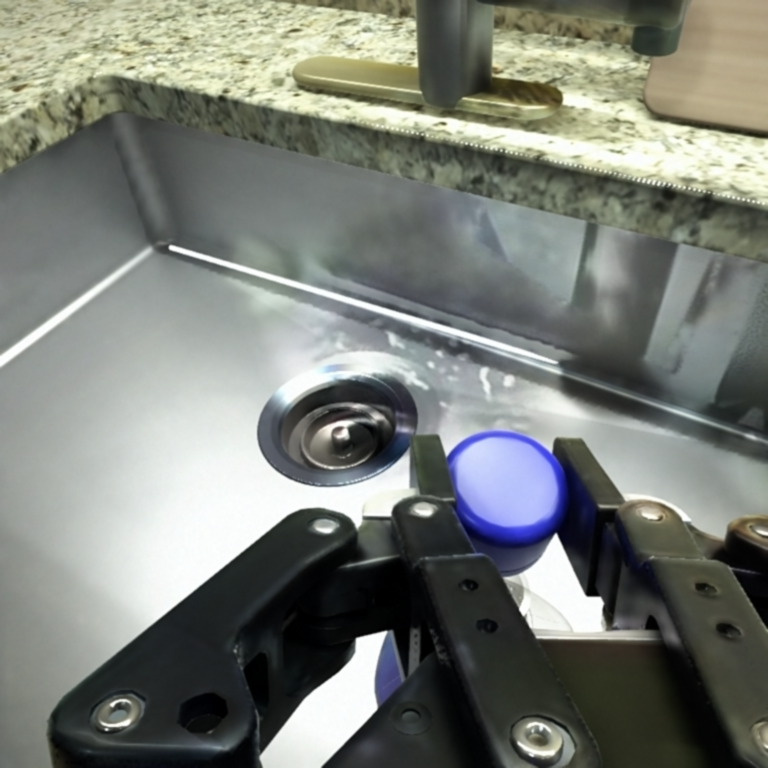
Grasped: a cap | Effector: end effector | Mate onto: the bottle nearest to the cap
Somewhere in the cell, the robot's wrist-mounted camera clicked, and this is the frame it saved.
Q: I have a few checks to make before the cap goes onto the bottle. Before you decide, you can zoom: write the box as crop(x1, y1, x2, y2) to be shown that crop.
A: crop(390, 410, 650, 670)
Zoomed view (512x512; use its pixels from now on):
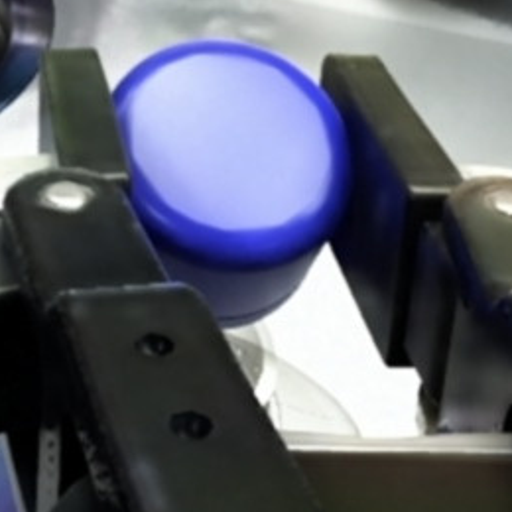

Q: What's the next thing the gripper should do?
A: Swing the cap's back end 7.0° to the left and 6.6° away from the viewer, pivoting on its lower end. Shift the cap 3 mm toward the viewer. Then guide it straight on.

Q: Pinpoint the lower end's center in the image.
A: (199, 218)

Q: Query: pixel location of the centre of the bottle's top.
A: (188, 353)

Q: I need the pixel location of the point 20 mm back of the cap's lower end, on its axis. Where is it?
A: (226, 146)

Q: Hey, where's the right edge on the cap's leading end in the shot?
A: (315, 237)

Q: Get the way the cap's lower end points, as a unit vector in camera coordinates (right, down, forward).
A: [-0.03, 0.59, 0.81]

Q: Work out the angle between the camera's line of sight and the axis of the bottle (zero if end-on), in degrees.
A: 26.9°

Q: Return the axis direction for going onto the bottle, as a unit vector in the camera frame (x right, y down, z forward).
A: [0.08, 0.69, 0.72]

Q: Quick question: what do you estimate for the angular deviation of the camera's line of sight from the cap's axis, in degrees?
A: 26.6°

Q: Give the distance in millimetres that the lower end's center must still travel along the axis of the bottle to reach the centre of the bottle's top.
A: 32 mm

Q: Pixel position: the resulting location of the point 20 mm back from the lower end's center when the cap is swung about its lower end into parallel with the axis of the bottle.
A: (206, 127)

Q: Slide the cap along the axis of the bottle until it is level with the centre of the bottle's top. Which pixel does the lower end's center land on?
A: (191, 336)
